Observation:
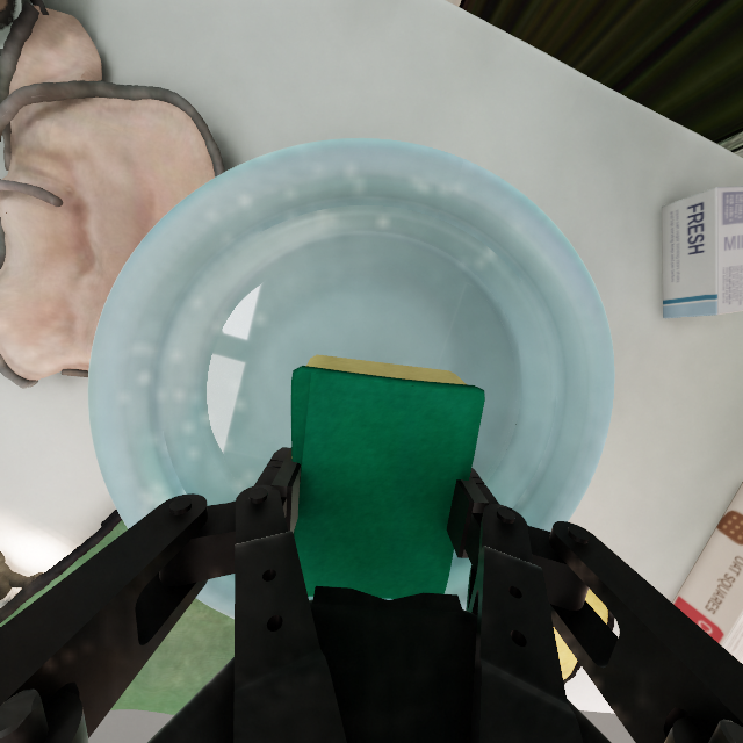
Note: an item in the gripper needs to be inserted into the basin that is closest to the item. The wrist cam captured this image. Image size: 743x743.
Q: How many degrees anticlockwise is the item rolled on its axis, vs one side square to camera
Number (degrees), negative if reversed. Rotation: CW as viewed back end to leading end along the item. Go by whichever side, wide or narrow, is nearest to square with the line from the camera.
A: -7
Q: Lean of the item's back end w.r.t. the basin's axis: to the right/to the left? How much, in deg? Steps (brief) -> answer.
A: Leading end at (373, 458)
30 mm back along its center line: (374, 502)
If it were straight, that would be at (382, 497)
The difference has a component of 9.2 px to the left
At about 2.67 px/mm, that's 9.2 / 2.67 = 3.4 mm
Its back end leans asin(3.4 / 30) = 7° that way, so its leading end points to the right
Answer: 7° left
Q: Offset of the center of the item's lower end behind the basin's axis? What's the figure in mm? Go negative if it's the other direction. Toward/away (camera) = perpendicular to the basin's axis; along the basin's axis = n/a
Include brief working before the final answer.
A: Leading end at (373, 458), basin at (372, 418)
Gap along the axis ≈ 25.0 mm
Pushed straight in, it lands at (368, 436)
Its miss has a component of 16.1 px away from the viewer
Scale that way ≈ 1.67 px/mm
Offset = 16.1 / 1.67 = 9.6 mm
Answer: +9.6
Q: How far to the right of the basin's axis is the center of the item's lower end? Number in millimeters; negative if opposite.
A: -4.9
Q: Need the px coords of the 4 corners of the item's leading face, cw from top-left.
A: (309, 353), (458, 367), (426, 544), (301, 534)
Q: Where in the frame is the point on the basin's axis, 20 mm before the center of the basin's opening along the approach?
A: (377, 432)
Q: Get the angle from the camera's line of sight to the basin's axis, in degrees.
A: 22
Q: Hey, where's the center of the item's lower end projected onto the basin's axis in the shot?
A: (378, 437)
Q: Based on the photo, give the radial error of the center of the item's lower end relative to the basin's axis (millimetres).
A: 10.8
